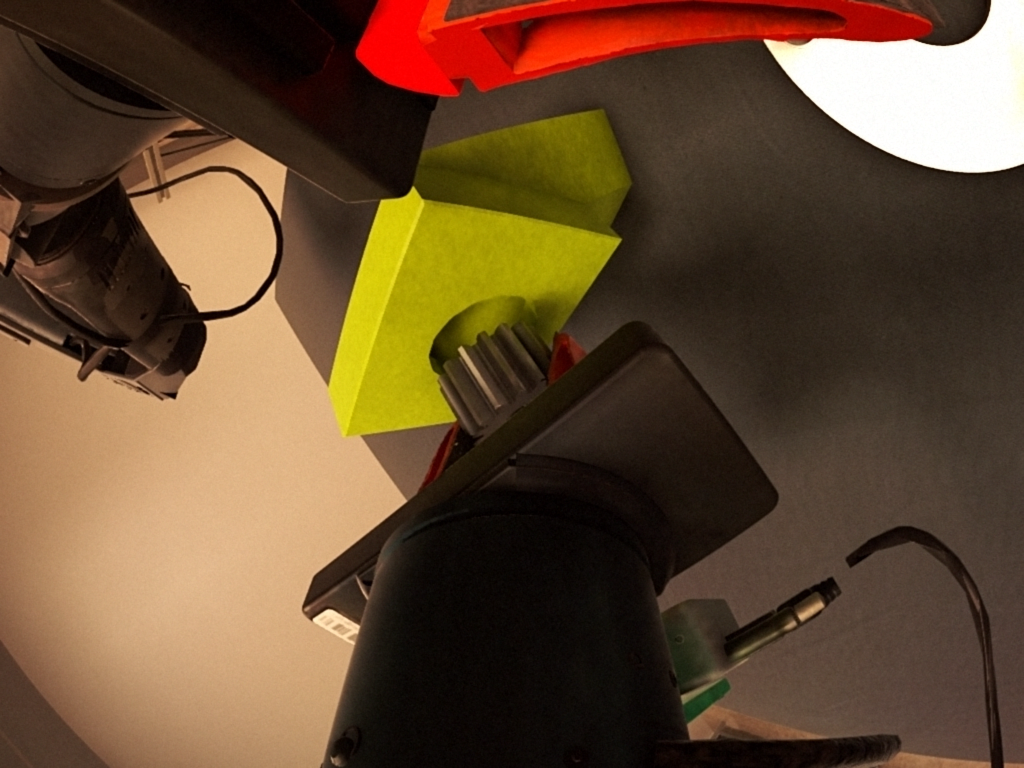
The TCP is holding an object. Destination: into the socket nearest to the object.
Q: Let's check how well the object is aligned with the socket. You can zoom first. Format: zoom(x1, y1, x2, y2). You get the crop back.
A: zoom(340, 230, 570, 460)
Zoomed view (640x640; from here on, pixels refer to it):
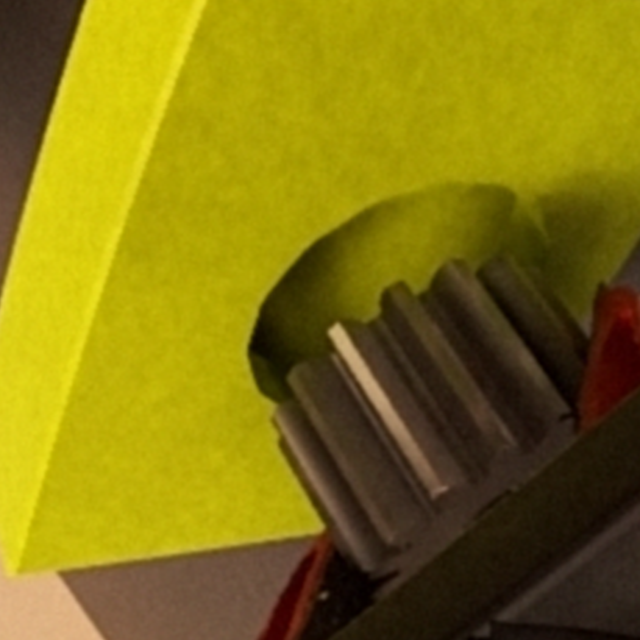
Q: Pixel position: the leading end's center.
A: (409, 360)
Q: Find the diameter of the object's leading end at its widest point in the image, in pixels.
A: 313 px
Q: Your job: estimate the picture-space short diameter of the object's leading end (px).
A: 137 px
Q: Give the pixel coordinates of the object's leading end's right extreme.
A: (540, 276)
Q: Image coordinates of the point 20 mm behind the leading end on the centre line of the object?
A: (486, 477)
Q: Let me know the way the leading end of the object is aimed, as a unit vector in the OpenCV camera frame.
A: [-0.52, -0.77, 0.37]
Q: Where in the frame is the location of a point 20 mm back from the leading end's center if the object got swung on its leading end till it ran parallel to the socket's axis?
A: (476, 474)
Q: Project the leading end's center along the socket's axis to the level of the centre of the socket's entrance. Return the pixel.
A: (384, 316)
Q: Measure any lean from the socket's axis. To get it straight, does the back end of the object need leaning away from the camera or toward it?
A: Toward the camera
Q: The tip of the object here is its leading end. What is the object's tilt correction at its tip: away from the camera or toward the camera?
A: The tip needs 7° away from the camera.
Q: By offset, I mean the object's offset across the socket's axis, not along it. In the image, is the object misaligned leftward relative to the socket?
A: Yes
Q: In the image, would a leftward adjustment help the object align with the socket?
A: No
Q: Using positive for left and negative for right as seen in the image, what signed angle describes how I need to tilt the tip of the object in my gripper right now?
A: -3°
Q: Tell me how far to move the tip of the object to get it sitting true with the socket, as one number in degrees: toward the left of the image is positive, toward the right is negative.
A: -3°
